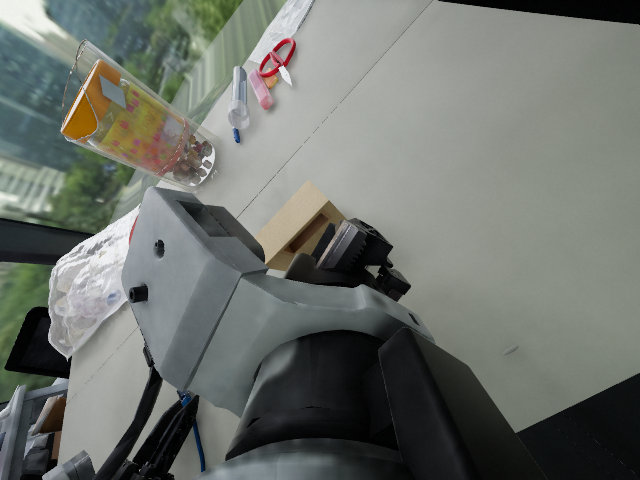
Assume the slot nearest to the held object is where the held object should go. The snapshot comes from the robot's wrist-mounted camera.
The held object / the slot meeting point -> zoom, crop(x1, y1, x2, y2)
crop(230, 130, 390, 290)
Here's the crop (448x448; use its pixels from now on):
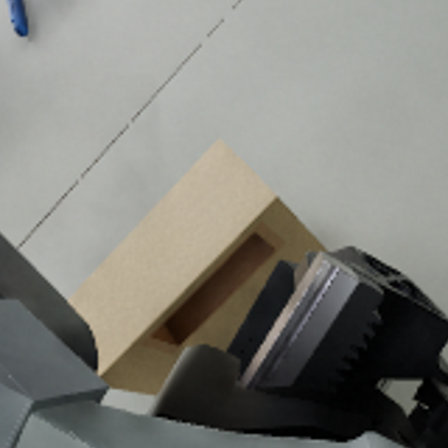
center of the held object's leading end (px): [249, 334]
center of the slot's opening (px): [214, 292]
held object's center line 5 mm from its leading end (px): [260, 343]
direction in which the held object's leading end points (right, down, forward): [-0.71, -0.56, 0.42]
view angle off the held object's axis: 66.5°
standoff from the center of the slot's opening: 33 mm
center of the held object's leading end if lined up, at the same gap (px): [261, 354]
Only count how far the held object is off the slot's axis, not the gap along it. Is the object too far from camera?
No
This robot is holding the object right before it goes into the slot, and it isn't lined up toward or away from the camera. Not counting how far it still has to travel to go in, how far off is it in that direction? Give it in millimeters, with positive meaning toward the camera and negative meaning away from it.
+18 mm
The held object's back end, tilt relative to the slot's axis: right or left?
right
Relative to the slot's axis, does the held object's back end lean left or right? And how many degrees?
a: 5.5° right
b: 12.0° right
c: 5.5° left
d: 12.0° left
b
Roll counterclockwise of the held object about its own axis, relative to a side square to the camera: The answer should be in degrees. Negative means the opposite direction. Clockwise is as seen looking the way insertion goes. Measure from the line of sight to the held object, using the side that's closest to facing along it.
20.5
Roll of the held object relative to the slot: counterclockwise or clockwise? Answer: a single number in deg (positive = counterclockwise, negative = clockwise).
12.9
